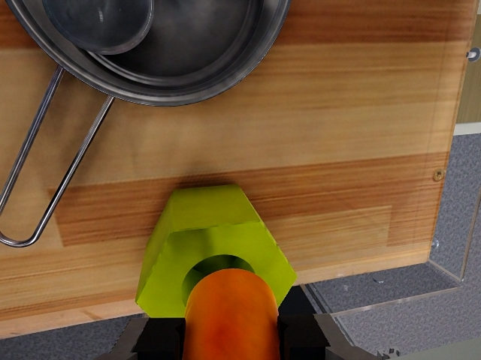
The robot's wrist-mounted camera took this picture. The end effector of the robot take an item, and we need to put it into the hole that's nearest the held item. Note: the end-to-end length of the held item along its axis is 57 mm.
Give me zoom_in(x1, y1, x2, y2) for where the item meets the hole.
zoom_in(110, 120, 350, 360)
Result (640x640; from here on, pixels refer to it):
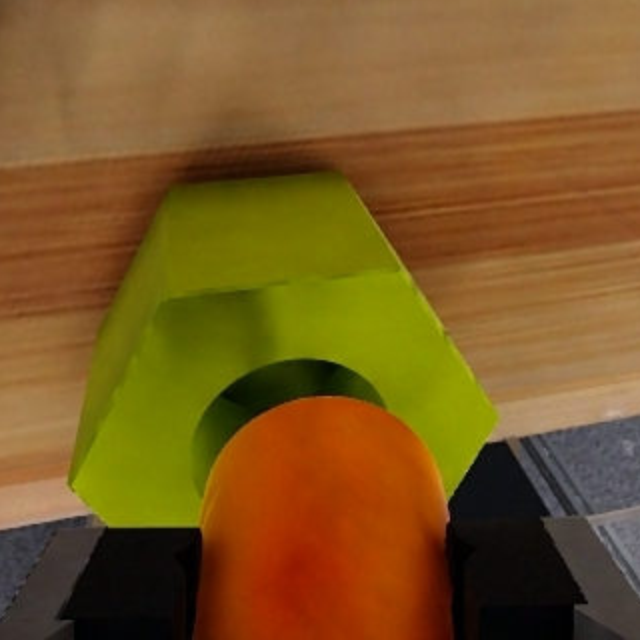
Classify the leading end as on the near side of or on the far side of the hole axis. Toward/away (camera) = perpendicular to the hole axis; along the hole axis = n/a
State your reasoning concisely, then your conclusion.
Leading end at (327, 507), hole at (295, 452)
Gap along the axis ≈ 18.8 mm
Pushed straight in, it lands at (305, 417)
Its miss has a component of 31.3 px to the near side
Scale that way ≈ 5.48 px/mm
Offset = 31.3 / 5.48 = 5.7 mm
Final answer: near side
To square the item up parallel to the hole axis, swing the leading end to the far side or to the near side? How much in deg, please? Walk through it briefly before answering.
Leading end at (327, 507)
10 mm back along its center line: (328, 563)
If it were straight, that would be at (342, 570)
The difference has a component of 9.5 px to the near side
At about 6.68 px/mm, that's 9.5 / 6.68 = 1.4 mm
Its tail end leans asin(1.4 / 10) = 8° that way, so its leading end points to the far side
Final answer: near side, 8°
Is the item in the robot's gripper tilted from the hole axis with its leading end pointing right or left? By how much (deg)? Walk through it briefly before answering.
Leading end at (327, 507)
10 mm back along its center line: (328, 563)
If it were straight, that would be at (342, 570)
The difference has a component of 12.5 px left
At about 8.8 px/mm, that's 12.5 / 8.8 = 1.4 mm
Its tail end leans asin(1.4 / 10) = 8° that way, so its leading end points right
Final answer: right, 8°
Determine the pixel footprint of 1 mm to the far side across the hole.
5.4
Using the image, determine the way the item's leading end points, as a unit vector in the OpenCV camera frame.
[-0.04, -0.20, 0.98]
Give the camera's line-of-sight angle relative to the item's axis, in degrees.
36°
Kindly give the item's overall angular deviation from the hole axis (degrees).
12°
